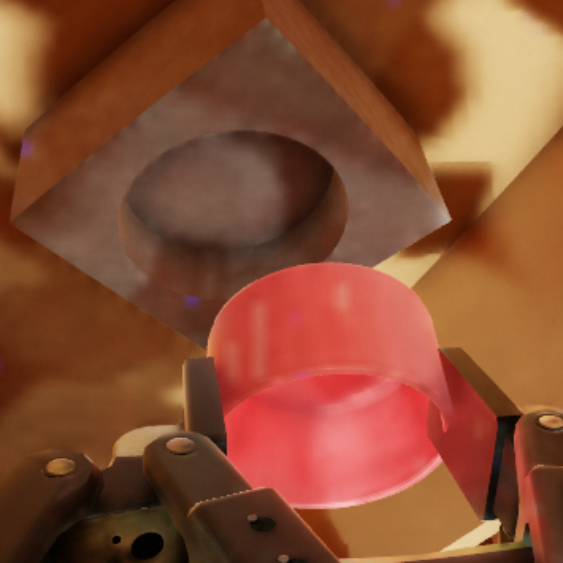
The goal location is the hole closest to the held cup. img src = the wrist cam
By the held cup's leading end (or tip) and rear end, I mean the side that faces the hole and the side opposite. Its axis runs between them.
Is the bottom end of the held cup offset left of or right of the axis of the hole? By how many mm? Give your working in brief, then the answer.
Leading end at (320, 337), hole at (234, 223)
Gap along the axis ≈ 24.5 mm
Pushed straight in, it lands at (304, 262)
Its miss has a component of 62.6 px right
Scale that way ≈ 4.06 px/mm
Offset = 62.6 / 4.06 = 15.4 mm
=> 15.4 mm right

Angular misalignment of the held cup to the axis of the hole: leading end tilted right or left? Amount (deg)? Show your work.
Leading end at (320, 337)
30 mm back along its center line: (330, 443)
If it were straight, that would be at (342, 447)
The difference has a component of 11.7 px left
At about 4.73 px/mm, that's 11.7 / 4.73 = 2.5 mm
Its rear end leans asin(2.5 / 30) = 5° that way, so its leading end points right
=> 5° right

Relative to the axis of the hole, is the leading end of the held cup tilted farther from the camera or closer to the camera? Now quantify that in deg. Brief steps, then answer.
If it were straight, the held cup would be seen about 53° from end-on
It's seen about 49° from end-on
Its rear end leans 53 - 49 = 4° closer to the camera, so its leading end points farther from the camera
=> 4° farther

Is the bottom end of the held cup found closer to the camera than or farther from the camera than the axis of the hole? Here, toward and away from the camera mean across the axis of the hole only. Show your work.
Leading end at (320, 337), hole at (234, 223)
Gap along the axis ≈ 24.5 mm
Pushed straight in, it lands at (304, 262)
Its miss has a component of 50.2 px farther from the camera
Scale that way ≈ 2.84 px/mm
Offset = 50.2 / 2.84 = 17.7 mm
=> farther
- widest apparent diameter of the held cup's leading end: 214 px
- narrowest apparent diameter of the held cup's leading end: 143 px
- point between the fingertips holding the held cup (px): (323, 390)
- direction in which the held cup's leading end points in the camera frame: [0.01, -0.69, 0.72]
